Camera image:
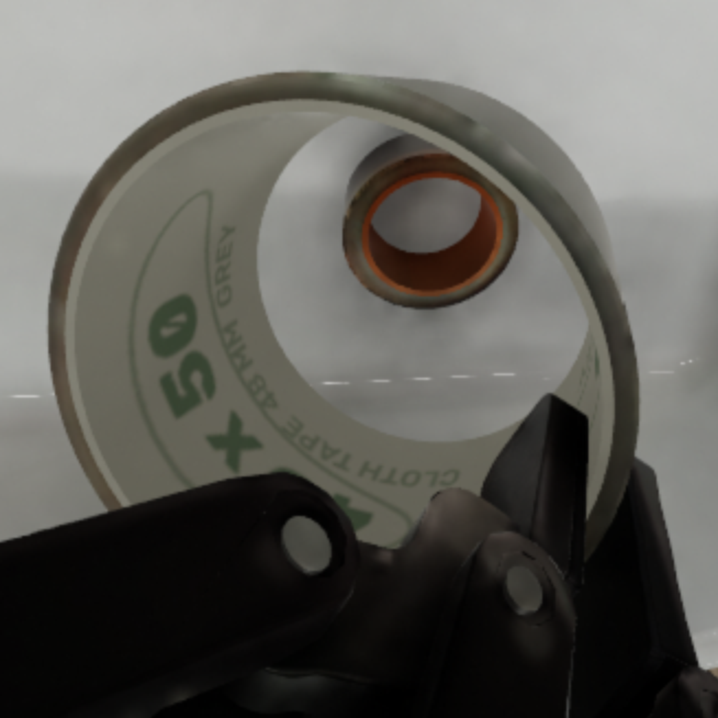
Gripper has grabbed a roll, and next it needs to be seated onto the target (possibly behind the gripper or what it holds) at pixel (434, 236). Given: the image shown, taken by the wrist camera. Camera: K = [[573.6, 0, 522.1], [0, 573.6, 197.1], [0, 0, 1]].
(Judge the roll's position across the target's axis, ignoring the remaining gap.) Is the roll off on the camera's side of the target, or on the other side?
the camera's side

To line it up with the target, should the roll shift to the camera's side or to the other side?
the other side

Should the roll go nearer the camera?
No

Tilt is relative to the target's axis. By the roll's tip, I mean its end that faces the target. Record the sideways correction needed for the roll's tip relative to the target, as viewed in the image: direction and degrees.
Left, 18°

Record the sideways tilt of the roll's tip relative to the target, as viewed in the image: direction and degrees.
Right, 18°

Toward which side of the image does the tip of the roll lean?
Right

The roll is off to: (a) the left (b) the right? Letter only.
a

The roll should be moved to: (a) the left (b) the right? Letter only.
b

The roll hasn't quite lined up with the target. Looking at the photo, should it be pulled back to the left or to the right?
It should be pulled back to the right.

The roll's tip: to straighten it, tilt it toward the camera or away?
Toward, by 15°.

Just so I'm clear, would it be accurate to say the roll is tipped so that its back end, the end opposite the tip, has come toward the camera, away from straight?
Yes
